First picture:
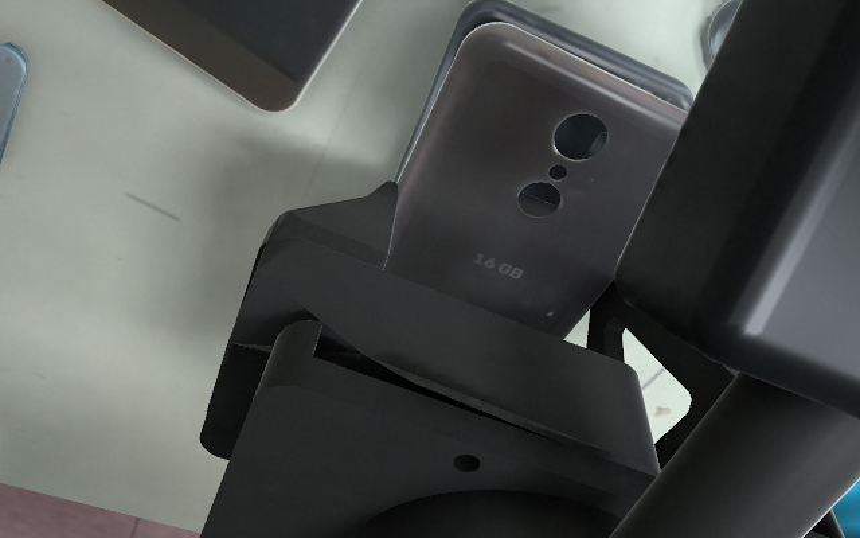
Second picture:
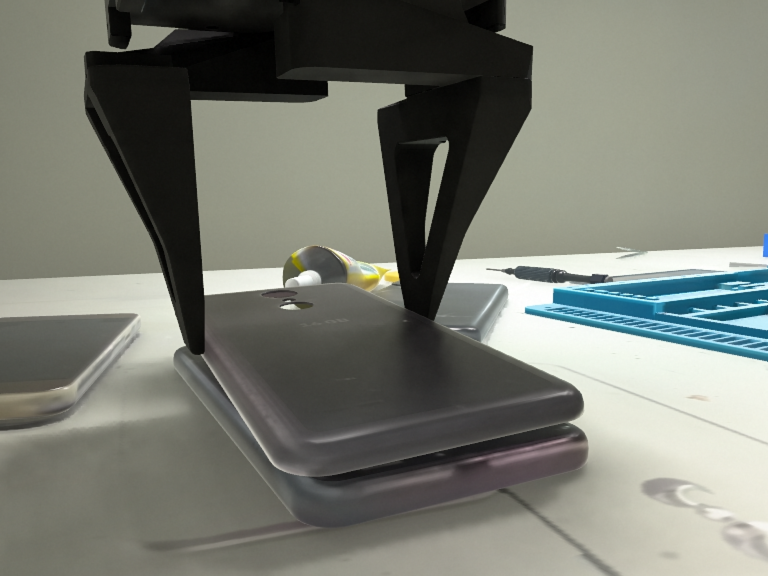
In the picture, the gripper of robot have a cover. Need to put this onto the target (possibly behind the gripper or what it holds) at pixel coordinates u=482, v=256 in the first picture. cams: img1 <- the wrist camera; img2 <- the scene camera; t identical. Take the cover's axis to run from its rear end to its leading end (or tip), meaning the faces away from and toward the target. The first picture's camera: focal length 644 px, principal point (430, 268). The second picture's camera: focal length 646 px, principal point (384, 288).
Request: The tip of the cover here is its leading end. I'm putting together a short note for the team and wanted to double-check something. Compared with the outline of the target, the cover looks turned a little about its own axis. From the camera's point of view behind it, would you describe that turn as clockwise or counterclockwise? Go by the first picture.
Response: Clockwise
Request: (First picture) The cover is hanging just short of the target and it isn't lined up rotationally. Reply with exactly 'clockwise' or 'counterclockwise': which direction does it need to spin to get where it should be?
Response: counterclockwise
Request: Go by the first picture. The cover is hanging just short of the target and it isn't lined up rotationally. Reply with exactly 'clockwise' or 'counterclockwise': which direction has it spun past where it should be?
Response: clockwise
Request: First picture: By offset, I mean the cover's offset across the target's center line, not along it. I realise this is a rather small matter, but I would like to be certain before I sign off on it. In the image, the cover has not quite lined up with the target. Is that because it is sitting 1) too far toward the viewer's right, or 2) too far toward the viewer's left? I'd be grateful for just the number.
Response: 2
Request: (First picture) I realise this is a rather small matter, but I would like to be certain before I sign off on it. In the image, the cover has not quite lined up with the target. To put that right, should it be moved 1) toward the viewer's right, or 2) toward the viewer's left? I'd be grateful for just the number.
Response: 1
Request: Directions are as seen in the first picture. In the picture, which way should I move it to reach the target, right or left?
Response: right
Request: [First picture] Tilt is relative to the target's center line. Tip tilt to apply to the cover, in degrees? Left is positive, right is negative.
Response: +4°
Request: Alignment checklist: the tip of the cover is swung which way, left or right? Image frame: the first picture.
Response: right
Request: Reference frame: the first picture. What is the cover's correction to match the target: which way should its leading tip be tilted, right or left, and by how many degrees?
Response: Left, 4 degrees
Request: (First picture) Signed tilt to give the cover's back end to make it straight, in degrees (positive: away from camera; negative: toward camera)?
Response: -3°
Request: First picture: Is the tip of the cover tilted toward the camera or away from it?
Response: toward
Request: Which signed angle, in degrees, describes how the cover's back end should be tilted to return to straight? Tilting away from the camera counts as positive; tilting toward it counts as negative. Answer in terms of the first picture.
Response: -3°
